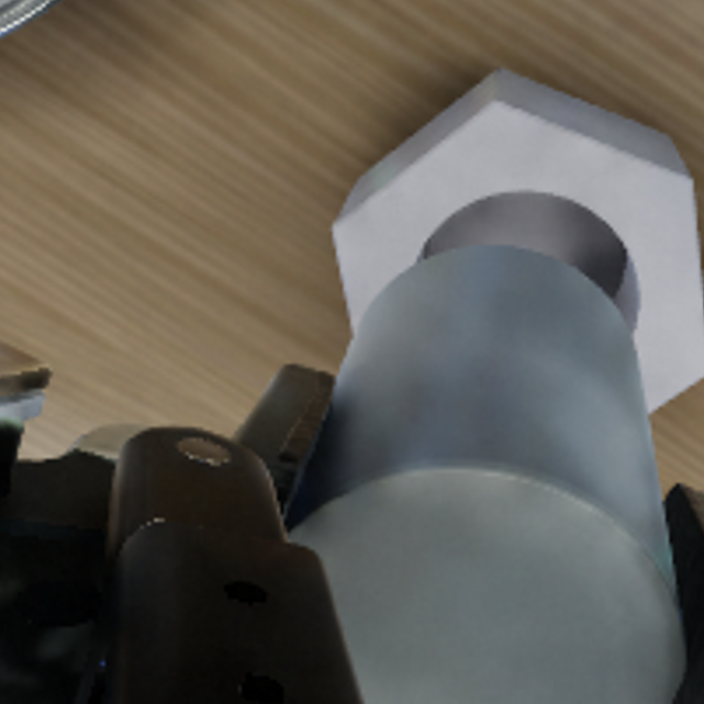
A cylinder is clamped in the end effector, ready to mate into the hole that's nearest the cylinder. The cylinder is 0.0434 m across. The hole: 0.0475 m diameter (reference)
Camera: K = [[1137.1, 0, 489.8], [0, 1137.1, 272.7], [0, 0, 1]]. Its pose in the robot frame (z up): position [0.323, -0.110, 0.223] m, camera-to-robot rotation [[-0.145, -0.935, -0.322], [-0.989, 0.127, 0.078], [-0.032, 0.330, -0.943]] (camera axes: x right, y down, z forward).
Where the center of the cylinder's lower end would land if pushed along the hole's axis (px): [502, 247]
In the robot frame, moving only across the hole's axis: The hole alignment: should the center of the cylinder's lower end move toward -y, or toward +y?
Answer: -y
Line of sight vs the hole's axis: 21°
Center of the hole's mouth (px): [524, 302]
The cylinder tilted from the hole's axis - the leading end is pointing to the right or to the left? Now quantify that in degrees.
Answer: Right, 1°
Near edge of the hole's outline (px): [528, 190]
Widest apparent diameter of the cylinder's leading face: 292 px
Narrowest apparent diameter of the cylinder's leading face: 262 px
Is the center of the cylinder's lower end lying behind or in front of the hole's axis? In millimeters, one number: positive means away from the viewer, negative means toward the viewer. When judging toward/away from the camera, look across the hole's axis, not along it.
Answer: -11.7
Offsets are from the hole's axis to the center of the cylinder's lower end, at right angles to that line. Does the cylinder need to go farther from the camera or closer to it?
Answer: Farther from the camera, by 11.7 mm.
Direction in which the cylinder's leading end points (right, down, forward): [0.05, -0.35, 0.93]
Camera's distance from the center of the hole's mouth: 23.4 cm
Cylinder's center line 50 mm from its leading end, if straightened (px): [479, 578]
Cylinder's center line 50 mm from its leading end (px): [470, 587]
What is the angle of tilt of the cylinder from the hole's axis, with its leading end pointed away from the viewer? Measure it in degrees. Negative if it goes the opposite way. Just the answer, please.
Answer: -1
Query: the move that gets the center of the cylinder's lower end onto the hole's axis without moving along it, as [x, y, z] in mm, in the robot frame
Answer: [-12.4, -2.6, 0.0]
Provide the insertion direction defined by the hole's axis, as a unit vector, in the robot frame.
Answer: [0.00, 0.00, -1.00]
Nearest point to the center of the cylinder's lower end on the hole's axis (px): [522, 453]
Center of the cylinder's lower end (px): [493, 381]
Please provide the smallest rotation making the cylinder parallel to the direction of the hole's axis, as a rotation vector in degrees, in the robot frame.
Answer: [1, 1, 0]
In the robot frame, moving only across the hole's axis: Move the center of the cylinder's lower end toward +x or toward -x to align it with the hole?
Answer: -x
